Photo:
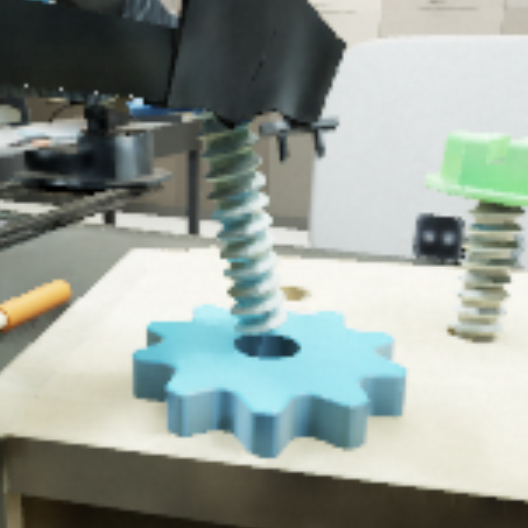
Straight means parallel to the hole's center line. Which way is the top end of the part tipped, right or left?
It's tipped left.

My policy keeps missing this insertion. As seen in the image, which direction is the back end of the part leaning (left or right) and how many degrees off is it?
Left, 11 degrees

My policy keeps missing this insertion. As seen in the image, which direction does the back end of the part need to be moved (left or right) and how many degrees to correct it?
Right, 11 degrees

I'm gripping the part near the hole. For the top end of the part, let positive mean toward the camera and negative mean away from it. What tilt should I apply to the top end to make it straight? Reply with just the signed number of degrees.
-4

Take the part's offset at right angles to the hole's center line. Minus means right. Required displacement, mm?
-1 mm
